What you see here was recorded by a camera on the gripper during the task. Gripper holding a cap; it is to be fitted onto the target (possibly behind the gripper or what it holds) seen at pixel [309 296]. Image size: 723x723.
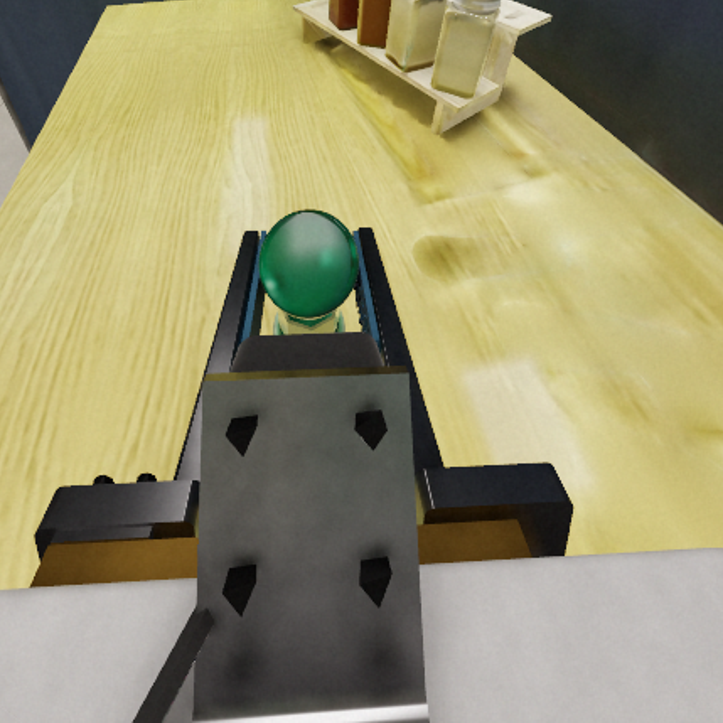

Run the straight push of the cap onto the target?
Not yet. Swing the cap's rear end 24.7 deg farther from the camera, pivoting on its lower end. Shift the cap 8.4 mm farther from the camera. Then push it straight on.
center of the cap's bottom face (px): (309, 269)
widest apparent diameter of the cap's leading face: 96 px
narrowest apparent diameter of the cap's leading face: 87 px
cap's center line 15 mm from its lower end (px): (309, 263)
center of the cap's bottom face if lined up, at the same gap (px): (309, 249)
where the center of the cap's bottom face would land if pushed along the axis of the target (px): (309, 315)
